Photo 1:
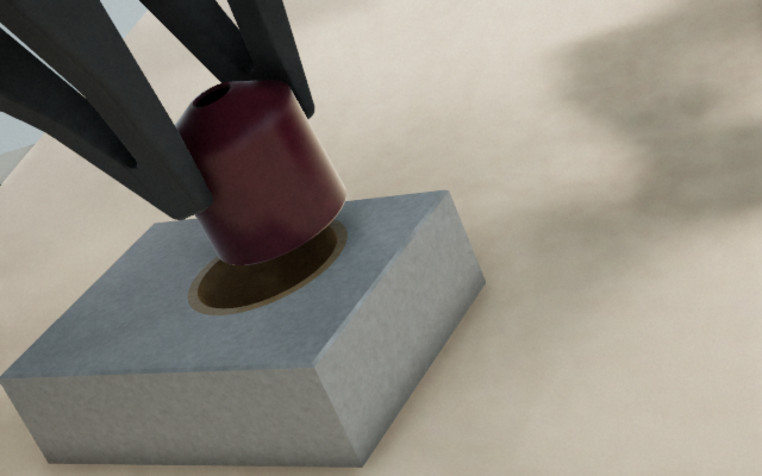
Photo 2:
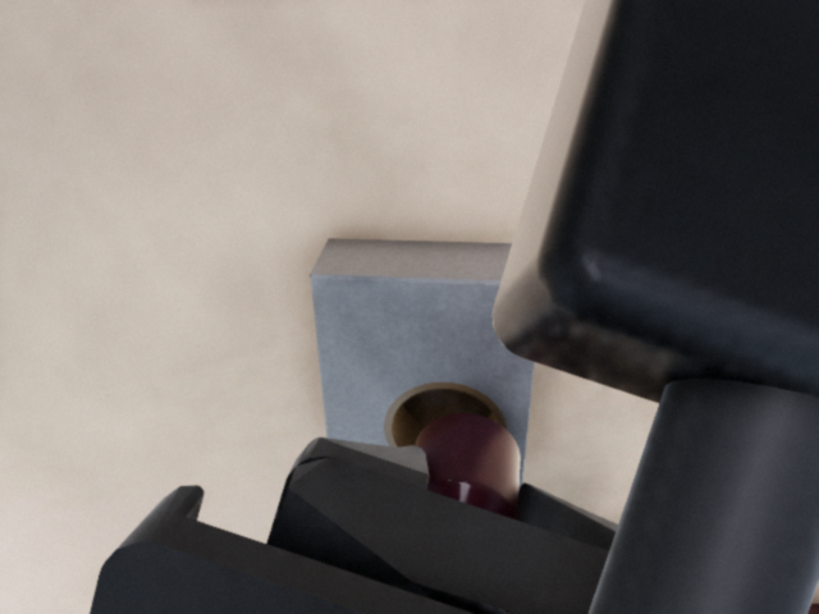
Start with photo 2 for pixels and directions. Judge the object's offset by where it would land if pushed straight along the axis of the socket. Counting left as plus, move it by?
6.8 mm

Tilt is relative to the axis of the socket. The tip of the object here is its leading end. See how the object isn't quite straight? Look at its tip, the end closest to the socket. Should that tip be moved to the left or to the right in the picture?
Left

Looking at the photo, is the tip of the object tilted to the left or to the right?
To the right.

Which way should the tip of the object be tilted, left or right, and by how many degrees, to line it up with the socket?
Left, 4 degrees

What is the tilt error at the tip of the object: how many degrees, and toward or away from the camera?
2° away from the camera

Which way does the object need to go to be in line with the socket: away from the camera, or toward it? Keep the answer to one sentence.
It needs to go toward the camera.

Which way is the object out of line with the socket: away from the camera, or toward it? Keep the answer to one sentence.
It is out of line away from the camera.
